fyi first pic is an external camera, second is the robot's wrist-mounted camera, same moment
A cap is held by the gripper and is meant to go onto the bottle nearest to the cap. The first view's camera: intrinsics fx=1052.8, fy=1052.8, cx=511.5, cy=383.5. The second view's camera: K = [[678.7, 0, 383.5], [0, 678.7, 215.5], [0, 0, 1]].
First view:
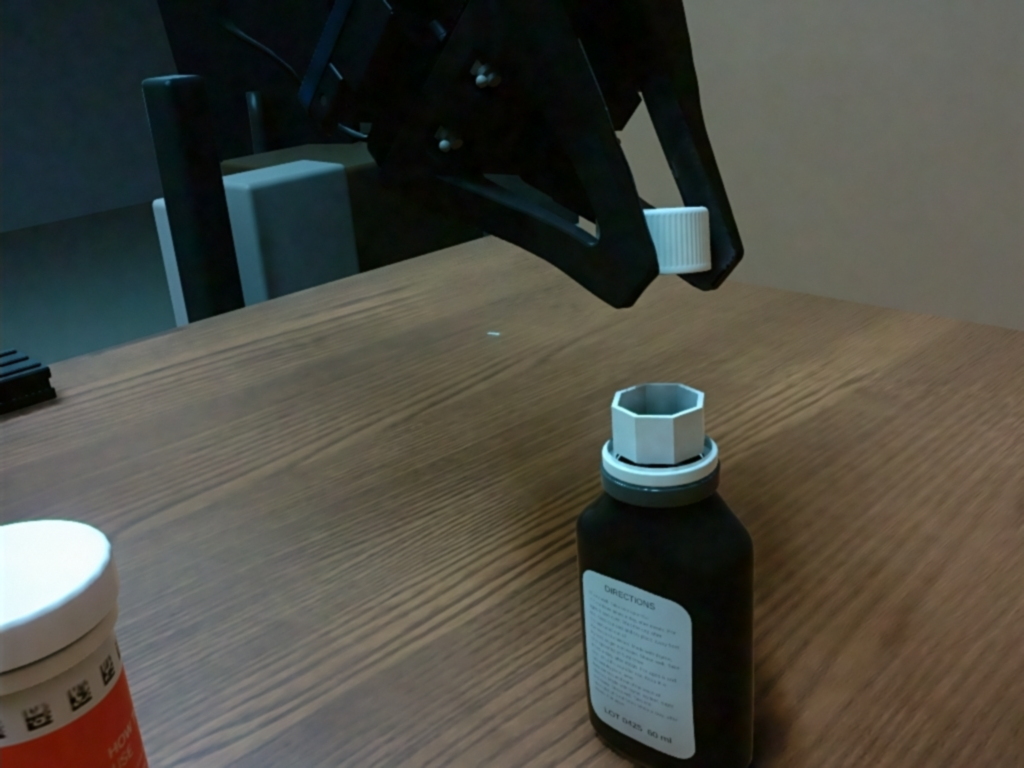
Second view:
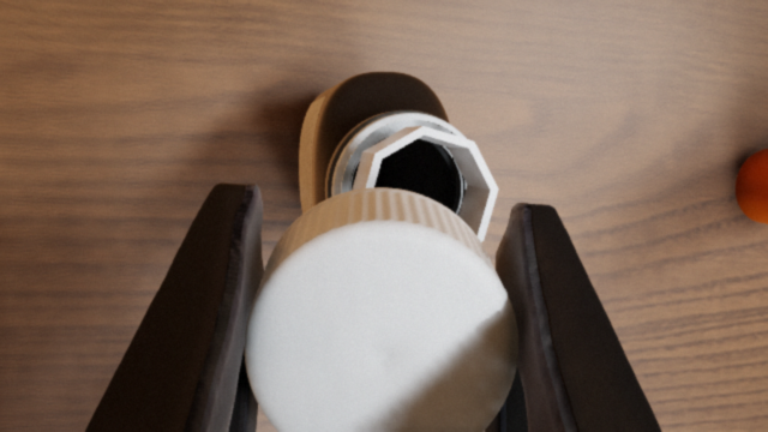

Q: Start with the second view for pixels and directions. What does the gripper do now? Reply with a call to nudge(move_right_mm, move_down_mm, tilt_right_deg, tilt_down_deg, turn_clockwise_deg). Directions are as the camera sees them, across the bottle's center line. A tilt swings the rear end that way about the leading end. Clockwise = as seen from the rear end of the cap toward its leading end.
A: nudge(14.5, -10.3, 10, -7, 0)
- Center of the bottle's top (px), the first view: (658, 399)
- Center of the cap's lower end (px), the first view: (653, 271)
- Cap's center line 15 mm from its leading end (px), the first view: (651, 213)
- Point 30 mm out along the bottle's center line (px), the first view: (654, 286)
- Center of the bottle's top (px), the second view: (430, 198)
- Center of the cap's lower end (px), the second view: (379, 302)
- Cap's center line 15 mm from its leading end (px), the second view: (382, 353)
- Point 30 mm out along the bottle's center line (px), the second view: (493, 219)
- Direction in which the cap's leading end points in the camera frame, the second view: [-0.03, -0.23, 0.97]
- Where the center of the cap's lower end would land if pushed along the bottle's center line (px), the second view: (346, 261)
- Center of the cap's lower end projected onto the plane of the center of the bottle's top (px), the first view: (656, 374)
